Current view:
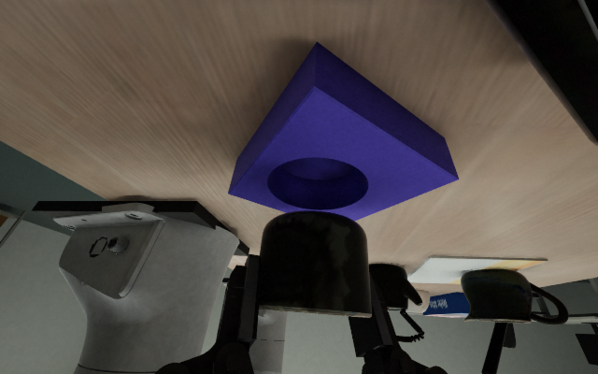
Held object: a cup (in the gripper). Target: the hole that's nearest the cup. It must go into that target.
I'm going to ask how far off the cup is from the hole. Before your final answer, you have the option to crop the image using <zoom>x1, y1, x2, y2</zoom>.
<zoom>160, 150, 380, 370</zoom>
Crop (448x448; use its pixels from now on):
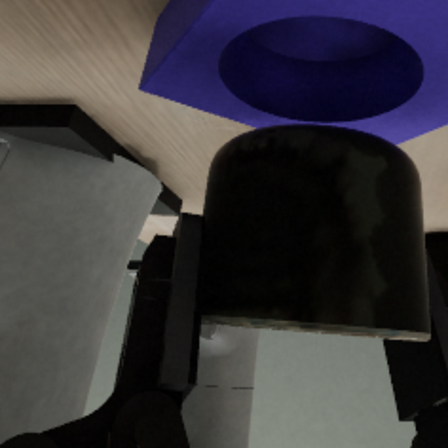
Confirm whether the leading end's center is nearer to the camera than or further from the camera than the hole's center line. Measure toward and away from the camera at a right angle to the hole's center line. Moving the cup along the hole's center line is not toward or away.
Further
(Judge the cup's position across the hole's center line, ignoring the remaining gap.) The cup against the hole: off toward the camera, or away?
away
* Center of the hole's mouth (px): [319, 79]
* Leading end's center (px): [314, 156]
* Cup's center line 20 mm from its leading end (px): [311, 228]
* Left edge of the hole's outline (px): [219, 75]
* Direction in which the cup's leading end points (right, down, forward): [0.07, -0.87, 0.48]
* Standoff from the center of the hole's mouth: 23 mm
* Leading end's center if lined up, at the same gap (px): [316, 151]
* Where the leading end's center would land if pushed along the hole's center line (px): [317, 86]
